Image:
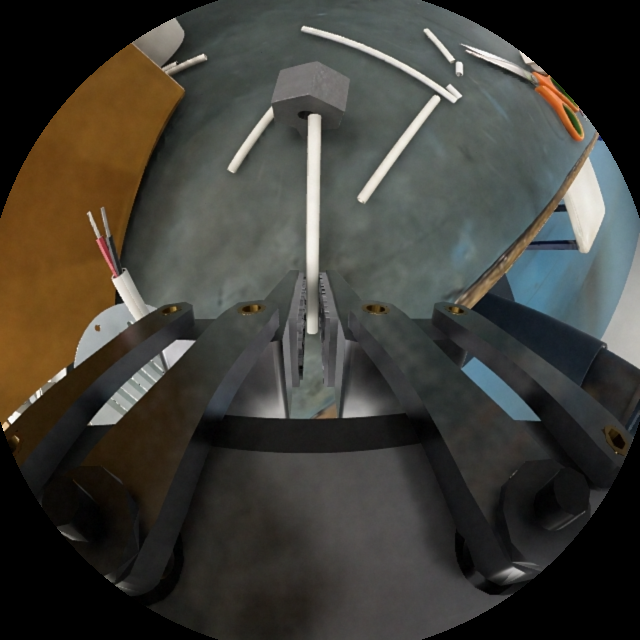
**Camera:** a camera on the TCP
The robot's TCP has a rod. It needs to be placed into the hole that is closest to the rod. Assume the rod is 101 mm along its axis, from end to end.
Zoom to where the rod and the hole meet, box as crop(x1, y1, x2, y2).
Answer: crop(250, 70, 350, 170)
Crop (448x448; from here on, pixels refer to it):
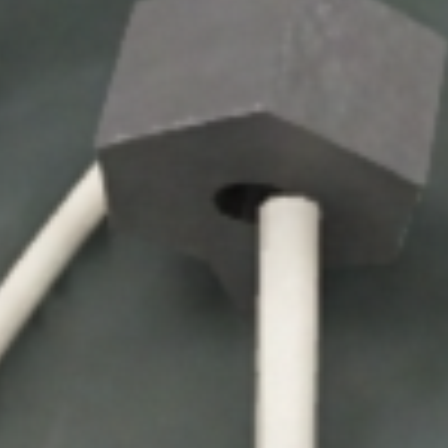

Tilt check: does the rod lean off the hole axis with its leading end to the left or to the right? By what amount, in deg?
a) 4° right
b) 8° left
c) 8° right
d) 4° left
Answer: b

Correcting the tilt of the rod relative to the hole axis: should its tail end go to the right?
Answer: no

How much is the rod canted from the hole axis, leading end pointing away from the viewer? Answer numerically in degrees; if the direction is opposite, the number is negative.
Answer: -7

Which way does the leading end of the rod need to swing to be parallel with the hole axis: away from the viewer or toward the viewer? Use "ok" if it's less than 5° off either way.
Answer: away

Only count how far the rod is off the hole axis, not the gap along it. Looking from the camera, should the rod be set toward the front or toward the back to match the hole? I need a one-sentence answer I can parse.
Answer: It should be set toward the back.

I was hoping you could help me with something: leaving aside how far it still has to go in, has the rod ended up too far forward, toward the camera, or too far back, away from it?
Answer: forward

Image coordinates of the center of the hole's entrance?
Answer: (255, 203)

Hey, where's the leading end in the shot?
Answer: (290, 207)

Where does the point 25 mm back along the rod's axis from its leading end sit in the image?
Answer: (285, 439)

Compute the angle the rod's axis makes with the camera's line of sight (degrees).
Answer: 65°

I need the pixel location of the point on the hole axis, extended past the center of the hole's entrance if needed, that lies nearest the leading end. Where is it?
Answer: (252, 219)

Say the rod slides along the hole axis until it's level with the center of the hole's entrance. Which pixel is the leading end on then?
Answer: (293, 192)
